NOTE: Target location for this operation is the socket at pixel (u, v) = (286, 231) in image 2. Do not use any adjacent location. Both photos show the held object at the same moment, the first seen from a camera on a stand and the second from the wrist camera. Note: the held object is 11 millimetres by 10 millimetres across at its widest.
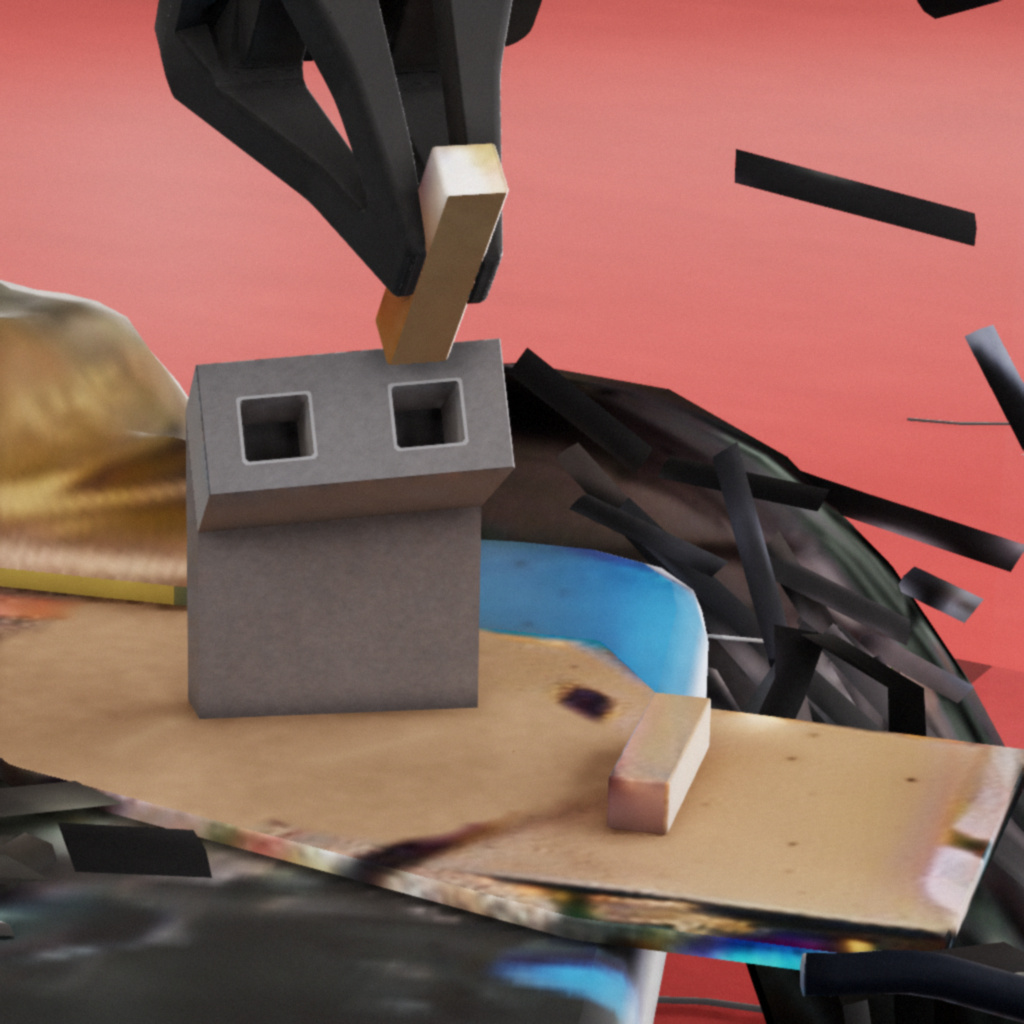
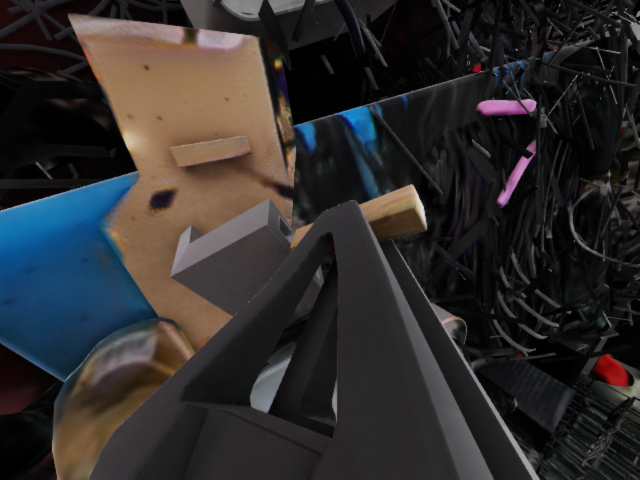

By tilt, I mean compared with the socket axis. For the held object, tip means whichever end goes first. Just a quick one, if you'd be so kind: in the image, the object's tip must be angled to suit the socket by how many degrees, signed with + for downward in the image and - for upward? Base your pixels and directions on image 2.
+5°

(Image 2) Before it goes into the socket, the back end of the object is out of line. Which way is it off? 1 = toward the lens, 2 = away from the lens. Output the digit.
1

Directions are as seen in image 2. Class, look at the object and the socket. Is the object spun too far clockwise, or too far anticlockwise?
anticlockwise

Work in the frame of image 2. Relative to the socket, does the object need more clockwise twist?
Yes.

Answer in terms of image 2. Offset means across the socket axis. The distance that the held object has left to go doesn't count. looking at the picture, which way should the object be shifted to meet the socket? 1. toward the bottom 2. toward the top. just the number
2

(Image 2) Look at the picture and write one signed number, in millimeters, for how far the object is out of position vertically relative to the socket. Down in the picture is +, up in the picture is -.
+8.6 mm

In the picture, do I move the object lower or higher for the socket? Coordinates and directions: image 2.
Move it higher in the picture.

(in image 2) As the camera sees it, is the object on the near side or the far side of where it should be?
the near side

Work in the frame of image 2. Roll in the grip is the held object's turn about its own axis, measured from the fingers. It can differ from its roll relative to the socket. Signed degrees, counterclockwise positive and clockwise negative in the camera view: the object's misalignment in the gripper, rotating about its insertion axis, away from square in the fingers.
-2°
